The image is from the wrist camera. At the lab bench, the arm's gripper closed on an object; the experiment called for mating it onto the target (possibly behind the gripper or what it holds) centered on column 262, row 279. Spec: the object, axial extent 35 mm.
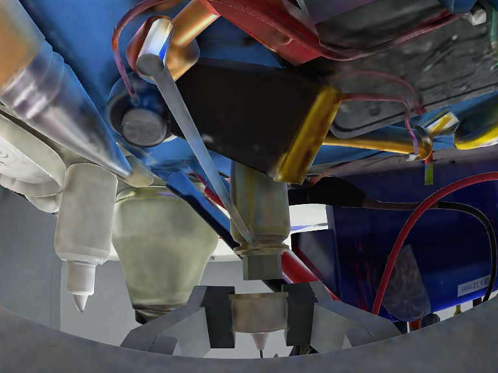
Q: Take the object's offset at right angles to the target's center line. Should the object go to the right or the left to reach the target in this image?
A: The right
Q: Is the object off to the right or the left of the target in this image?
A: The left
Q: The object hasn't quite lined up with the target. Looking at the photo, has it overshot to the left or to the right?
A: It has overshot to the left.
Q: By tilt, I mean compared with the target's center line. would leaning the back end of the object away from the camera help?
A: yes
